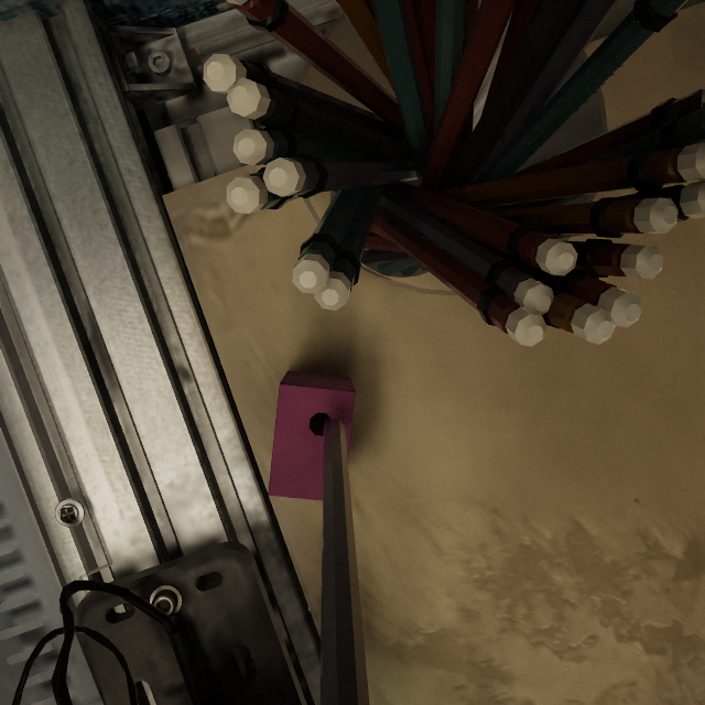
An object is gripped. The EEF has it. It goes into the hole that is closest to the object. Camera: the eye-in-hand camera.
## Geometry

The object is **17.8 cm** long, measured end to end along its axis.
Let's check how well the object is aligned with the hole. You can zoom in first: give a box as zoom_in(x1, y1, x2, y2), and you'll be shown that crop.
zoom_in(280, 380, 400, 500)
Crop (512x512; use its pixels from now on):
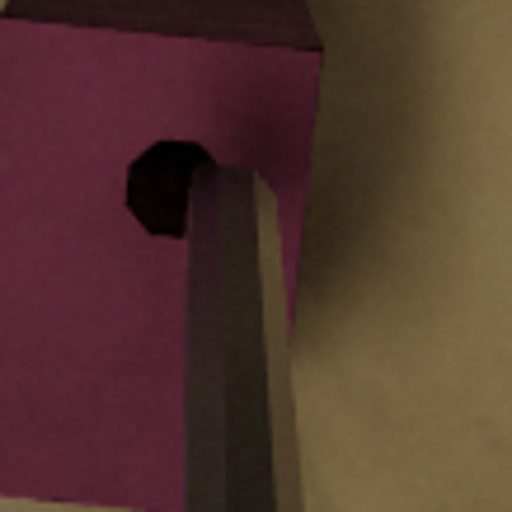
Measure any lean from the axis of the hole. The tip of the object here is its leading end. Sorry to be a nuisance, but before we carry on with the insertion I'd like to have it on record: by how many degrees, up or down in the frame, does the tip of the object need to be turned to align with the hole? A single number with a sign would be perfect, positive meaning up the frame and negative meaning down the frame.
-7°
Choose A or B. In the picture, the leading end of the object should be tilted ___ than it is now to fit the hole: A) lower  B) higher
A
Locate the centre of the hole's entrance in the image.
[175, 189]
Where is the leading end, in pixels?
[231, 205]
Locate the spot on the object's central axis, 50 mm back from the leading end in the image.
[239, 421]
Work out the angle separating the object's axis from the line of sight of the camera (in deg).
15 degrees
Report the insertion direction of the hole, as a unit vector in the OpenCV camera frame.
[-0.04, -0.05, 1.00]
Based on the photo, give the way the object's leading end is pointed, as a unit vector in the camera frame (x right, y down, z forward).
[-0.03, -0.17, 0.98]
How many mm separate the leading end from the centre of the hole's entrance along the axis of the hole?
Hard to tell from nearly end-on: about 0 to 16 mm. A side view would settle it.
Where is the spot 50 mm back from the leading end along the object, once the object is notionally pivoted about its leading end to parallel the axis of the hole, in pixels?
[240, 328]
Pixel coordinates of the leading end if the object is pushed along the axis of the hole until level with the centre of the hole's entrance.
[229, 190]
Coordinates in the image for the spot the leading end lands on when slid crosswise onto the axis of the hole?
[174, 204]
